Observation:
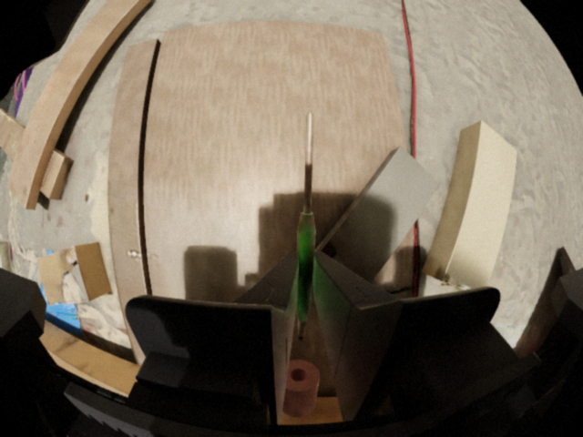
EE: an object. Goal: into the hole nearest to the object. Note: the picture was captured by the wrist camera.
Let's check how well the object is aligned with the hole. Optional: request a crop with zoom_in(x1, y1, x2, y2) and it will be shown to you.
zoom_in(250, 290, 380, 420)
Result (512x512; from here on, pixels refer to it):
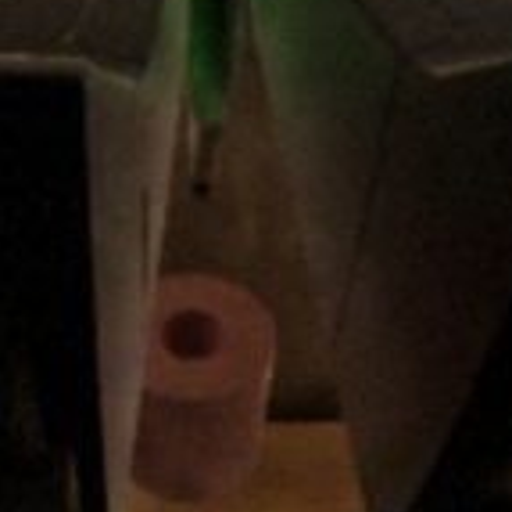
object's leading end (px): (202, 192)
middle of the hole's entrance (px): (192, 334)
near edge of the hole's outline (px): (191, 360)
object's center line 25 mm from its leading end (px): (210, 50)
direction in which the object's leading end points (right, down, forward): [-0.02, 0.96, 0.27]
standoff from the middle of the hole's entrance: 31.8 mm
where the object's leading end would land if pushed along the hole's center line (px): (195, 323)
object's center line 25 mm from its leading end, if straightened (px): (208, 53)
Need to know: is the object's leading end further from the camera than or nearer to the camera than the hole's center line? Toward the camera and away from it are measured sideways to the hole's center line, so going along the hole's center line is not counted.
further
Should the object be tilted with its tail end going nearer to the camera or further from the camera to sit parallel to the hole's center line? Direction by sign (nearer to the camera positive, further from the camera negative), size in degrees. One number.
1
